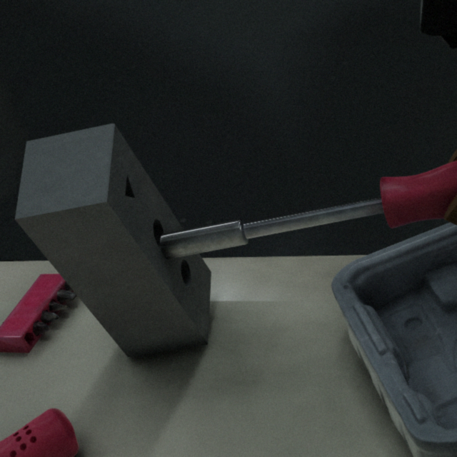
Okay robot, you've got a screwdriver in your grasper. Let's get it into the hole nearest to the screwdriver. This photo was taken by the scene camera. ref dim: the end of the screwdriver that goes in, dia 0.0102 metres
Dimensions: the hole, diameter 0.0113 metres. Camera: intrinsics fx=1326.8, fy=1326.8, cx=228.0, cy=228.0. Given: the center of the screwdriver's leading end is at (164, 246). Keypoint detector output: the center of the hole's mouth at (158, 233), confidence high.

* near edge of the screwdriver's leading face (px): (160, 247)
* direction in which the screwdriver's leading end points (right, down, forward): [-0.94, 0.18, 0.28]
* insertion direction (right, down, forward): [-0.94, 0.17, 0.29]
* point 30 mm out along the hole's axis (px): (231, 219)
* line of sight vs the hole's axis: 70°
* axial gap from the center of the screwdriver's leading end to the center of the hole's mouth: 0 mm
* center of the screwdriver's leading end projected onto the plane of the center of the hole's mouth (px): (164, 246)

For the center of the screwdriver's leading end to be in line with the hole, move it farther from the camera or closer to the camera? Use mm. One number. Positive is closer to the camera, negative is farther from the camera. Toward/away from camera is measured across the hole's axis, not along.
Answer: 3

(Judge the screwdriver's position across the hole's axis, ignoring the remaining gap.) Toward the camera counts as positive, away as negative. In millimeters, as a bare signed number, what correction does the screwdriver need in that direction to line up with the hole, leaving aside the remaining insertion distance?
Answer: 3

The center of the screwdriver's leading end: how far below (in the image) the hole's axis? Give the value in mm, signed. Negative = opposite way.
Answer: 6
